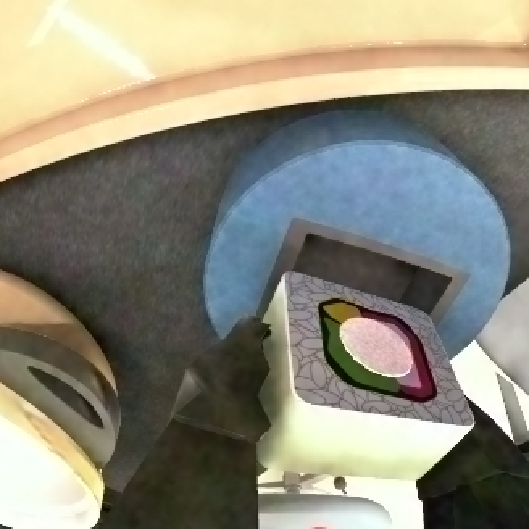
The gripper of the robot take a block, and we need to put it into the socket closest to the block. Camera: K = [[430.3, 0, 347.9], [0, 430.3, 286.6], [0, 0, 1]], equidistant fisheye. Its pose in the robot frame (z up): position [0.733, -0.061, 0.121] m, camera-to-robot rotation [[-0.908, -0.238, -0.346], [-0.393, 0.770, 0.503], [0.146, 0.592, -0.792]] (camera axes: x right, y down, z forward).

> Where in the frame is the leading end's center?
(341, 324)
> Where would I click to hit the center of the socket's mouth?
(365, 296)
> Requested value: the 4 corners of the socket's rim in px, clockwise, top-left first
(308, 231), (454, 276), (409, 345), (273, 315)
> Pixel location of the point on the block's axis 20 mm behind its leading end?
(354, 388)
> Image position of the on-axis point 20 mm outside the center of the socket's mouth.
(379, 347)
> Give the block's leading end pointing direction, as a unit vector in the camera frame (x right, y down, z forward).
[-0.15, -0.59, 0.79]
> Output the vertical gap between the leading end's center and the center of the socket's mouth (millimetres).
14.7
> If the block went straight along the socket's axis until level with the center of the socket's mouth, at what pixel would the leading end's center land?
(333, 287)
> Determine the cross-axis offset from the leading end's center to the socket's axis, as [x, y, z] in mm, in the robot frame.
[-9.3, 0.2, 0.0]
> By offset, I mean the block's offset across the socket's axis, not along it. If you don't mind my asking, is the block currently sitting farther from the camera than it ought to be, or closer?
closer
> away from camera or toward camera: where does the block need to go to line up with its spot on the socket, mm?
away from camera, 5.4 mm
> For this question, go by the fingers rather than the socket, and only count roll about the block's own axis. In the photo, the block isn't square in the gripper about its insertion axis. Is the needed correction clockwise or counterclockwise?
Clockwise
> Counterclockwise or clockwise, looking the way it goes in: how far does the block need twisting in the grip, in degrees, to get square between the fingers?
clockwise, 4.6 degrees
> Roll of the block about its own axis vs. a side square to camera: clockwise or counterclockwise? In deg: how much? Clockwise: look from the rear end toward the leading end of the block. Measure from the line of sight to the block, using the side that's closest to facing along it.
33.6° clockwise
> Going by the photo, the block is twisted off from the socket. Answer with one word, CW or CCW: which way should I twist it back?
CCW
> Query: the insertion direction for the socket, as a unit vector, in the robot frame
[0.00, 0.00, -1.00]
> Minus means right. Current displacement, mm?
7.5 mm
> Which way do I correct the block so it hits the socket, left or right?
right
